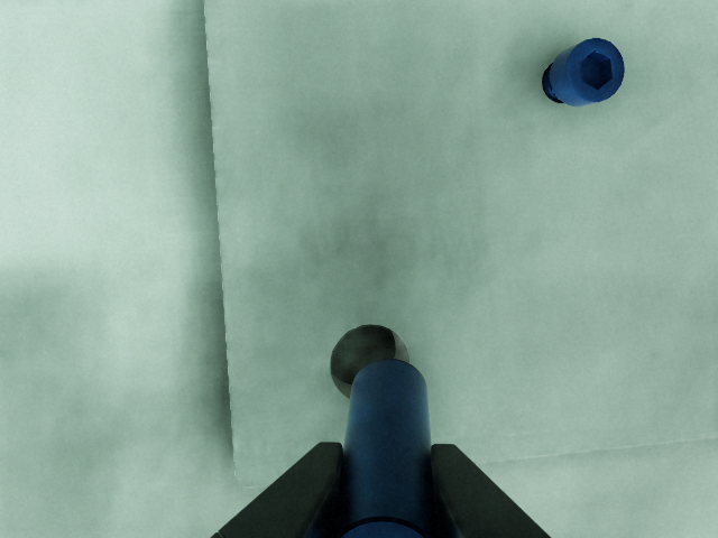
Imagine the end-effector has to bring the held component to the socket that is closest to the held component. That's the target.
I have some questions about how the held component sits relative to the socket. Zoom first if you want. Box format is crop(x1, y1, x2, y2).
crop(270, 208, 600, 538)
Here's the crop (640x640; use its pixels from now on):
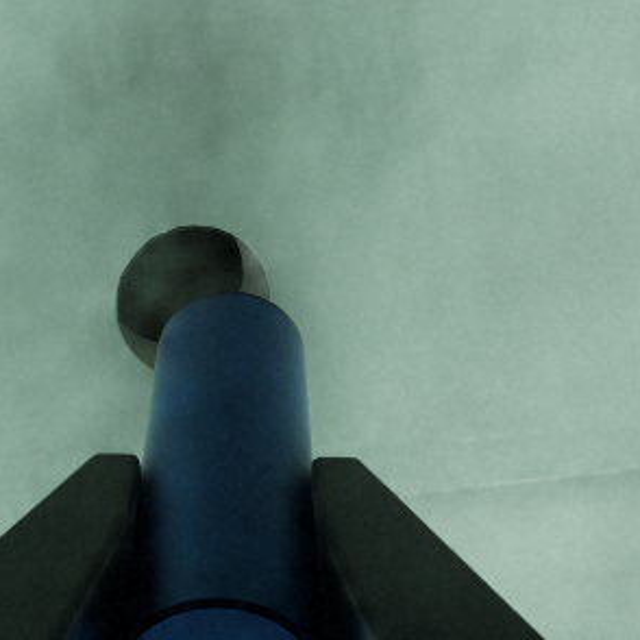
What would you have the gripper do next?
Tilt the held component's back end 12 degrees to the right and 13 degrees toward the top of the picture, pivoting on its leading end. Move the held component 3 mm to the left and 5 mm toward the top of the picture. Then guide it straight in.
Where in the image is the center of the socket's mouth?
(193, 302)
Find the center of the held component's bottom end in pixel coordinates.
(231, 355)
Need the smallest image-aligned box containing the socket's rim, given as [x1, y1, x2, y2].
[117, 225, 268, 377]
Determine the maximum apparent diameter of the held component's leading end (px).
147 px
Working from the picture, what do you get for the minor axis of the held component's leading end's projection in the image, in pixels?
129 px
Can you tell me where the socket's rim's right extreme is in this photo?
(269, 299)
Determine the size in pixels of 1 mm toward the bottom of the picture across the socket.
8.8
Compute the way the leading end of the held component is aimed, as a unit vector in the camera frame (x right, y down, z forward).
[0.06, -0.33, 0.94]
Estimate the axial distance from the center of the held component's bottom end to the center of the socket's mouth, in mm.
5 mm
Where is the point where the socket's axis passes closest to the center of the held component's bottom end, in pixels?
(201, 313)
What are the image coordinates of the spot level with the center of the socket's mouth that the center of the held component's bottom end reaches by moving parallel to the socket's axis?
(222, 342)
